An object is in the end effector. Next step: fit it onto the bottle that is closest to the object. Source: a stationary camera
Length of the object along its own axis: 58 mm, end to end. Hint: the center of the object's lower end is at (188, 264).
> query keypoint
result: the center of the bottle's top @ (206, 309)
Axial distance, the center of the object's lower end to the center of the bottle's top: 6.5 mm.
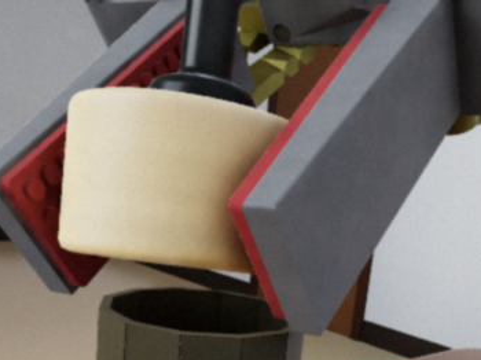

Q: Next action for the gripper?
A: Tilt the object's tail end 9° closer to the camera, pivoting on its leading end. Shift the object 3 mm right and 2 mm closer to the camera. Then push it straight on.
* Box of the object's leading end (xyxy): [58, 249, 305, 278]
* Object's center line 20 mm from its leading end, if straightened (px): (198, 134)
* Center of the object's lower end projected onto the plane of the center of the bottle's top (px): (185, 304)
